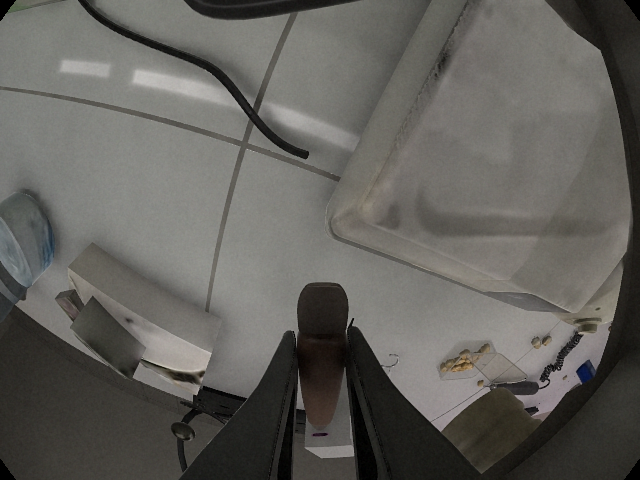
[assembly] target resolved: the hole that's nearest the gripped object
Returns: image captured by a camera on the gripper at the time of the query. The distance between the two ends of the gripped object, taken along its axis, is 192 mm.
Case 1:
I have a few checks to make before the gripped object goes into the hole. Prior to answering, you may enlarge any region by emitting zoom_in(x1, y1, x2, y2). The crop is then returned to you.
zoom_in(260, 380, 360, 480)
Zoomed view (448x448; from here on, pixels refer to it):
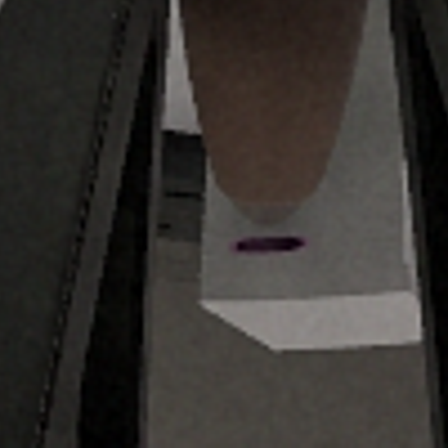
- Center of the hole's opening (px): (269, 245)
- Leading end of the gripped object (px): (266, 224)
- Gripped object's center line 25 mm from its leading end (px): (267, 200)
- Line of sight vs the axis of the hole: 23°
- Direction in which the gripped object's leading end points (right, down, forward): [-0.01, 0.78, 0.62]
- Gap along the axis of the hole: 5.1 mm
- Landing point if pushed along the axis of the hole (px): (273, 231)
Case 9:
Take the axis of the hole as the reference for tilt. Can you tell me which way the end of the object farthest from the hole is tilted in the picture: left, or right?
Right
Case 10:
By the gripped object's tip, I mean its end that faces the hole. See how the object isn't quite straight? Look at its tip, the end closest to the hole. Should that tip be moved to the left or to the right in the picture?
Right
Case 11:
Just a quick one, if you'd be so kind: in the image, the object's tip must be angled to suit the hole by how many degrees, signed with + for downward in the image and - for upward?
+6°
